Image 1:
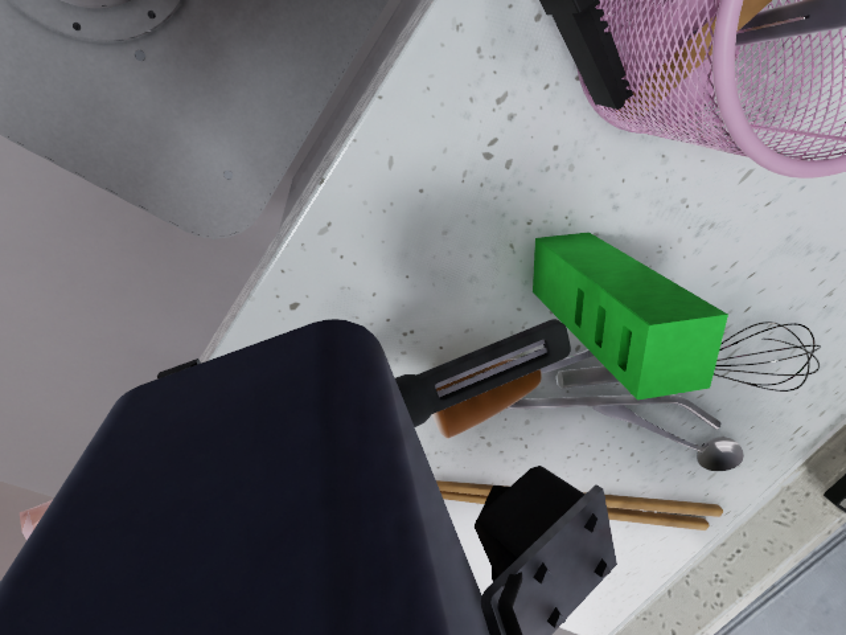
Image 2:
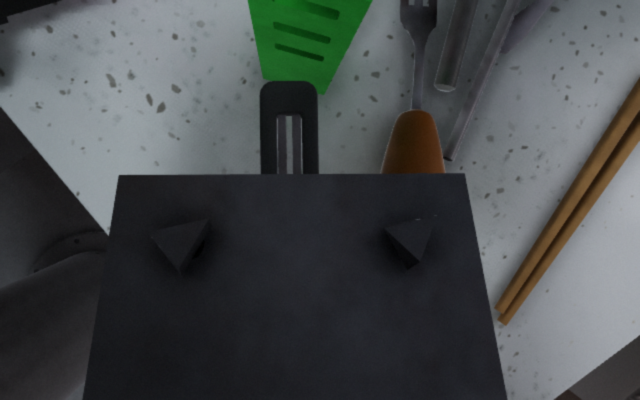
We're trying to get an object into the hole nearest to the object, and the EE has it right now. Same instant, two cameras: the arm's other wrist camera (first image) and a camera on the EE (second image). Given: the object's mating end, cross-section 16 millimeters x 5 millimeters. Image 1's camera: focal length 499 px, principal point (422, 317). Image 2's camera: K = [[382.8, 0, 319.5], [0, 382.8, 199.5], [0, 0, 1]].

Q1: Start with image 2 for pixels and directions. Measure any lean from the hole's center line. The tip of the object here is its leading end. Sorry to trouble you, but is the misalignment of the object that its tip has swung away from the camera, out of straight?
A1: Yes

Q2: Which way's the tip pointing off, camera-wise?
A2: Away from the camera.

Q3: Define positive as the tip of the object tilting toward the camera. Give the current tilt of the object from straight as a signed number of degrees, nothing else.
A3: -4

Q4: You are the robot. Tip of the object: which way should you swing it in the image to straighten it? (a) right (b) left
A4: a

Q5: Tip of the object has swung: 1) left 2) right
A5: 1

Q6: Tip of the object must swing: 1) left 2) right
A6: 2

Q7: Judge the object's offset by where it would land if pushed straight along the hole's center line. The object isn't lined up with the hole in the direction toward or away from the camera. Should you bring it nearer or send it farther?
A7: Farther
